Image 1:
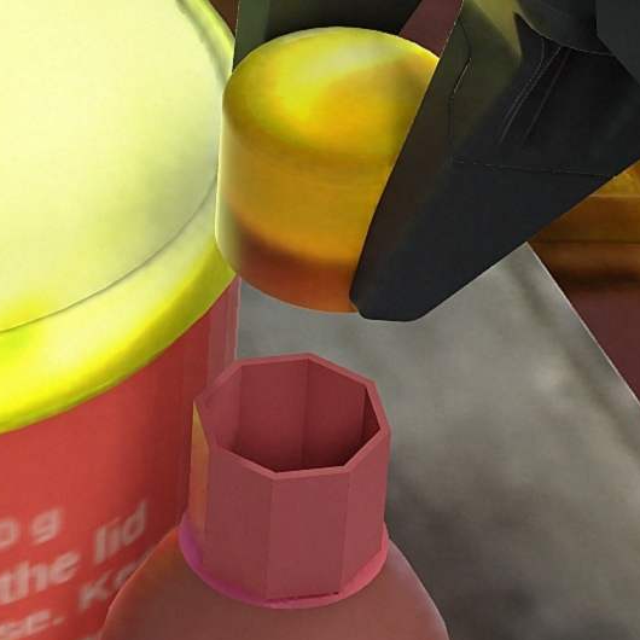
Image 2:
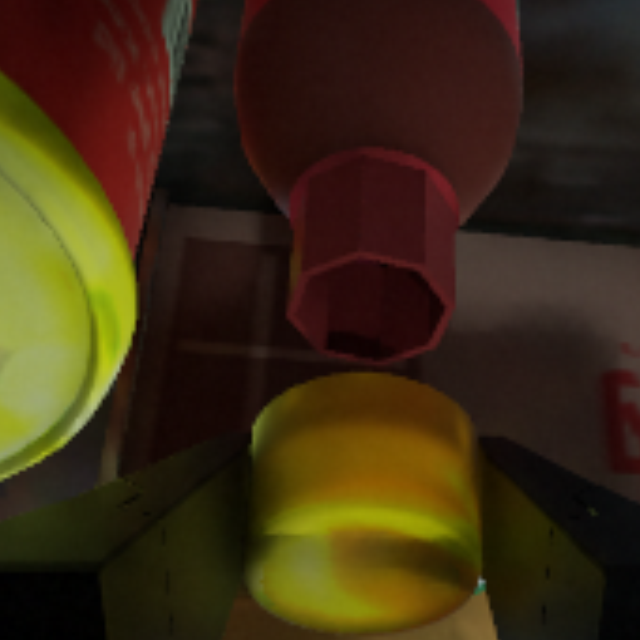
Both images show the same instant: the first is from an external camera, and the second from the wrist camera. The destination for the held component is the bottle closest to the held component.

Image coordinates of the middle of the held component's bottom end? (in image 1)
x=335, y=244

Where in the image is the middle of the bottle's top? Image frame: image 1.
x=292, y=415

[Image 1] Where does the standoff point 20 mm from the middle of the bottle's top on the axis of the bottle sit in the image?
x=299, y=307

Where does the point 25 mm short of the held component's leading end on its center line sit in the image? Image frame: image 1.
x=346, y=103

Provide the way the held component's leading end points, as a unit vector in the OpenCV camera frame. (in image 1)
[-0.04, 0.75, 0.67]

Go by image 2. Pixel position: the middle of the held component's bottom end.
x=366, y=434

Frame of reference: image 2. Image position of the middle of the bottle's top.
x=370, y=311

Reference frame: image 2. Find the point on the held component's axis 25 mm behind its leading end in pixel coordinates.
x=361, y=575

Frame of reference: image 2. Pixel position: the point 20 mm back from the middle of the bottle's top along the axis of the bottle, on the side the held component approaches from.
x=366, y=403

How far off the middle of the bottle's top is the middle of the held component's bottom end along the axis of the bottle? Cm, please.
3.01 cm

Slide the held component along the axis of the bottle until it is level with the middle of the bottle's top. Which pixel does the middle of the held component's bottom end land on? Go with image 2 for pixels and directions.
x=371, y=291

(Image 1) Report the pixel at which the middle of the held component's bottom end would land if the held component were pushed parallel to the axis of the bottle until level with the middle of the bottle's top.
x=323, y=407

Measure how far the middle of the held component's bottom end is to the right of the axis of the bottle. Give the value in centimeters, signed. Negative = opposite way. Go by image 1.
0.44

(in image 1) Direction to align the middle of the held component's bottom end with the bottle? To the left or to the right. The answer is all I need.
Left

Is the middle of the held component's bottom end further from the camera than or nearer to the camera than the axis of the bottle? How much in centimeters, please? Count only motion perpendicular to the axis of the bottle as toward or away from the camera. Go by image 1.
Further, 0.23 cm

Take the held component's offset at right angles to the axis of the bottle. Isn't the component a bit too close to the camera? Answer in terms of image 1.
No

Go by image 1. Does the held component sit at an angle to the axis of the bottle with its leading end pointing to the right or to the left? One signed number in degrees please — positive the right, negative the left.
-0.3

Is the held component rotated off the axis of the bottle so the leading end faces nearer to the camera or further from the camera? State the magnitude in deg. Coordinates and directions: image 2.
0.0 degrees

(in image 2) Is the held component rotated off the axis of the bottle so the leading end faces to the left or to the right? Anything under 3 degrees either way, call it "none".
none
